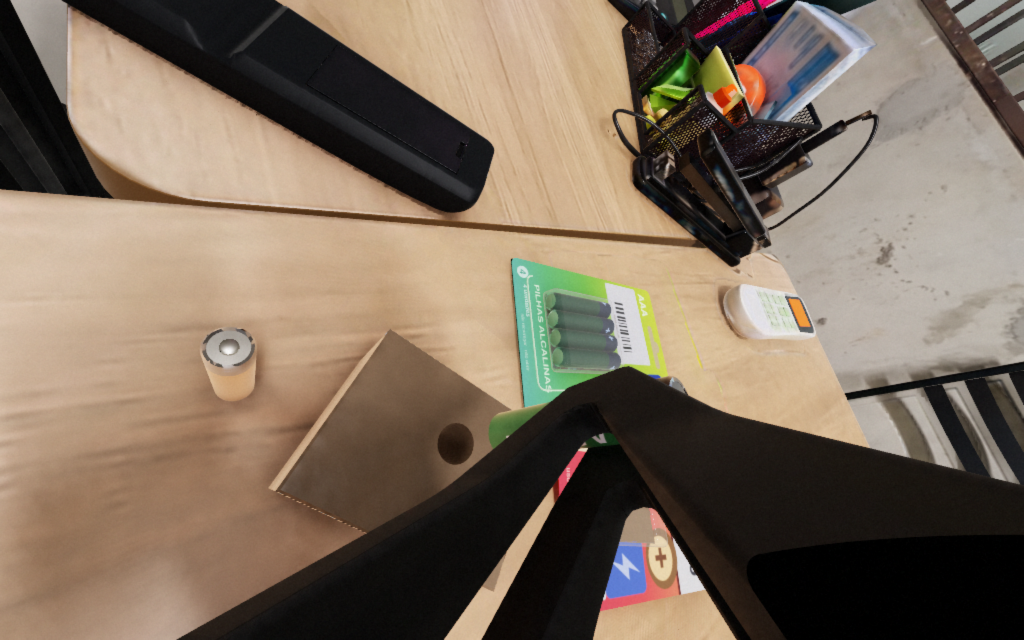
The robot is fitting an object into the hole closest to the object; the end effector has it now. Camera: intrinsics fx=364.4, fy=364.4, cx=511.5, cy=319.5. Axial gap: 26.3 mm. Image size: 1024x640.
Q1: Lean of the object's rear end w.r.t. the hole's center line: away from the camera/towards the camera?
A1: away
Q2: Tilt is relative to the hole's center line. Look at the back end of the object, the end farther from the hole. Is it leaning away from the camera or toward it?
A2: Away
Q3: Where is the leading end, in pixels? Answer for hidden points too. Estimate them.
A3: (502, 434)
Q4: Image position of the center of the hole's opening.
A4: (456, 443)
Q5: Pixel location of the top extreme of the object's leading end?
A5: (499, 413)
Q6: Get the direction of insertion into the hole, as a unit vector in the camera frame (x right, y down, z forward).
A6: [-0.55, 0.34, 0.76]
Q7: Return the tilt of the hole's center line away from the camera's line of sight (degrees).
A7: 26
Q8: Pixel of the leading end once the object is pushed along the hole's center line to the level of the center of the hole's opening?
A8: (455, 443)
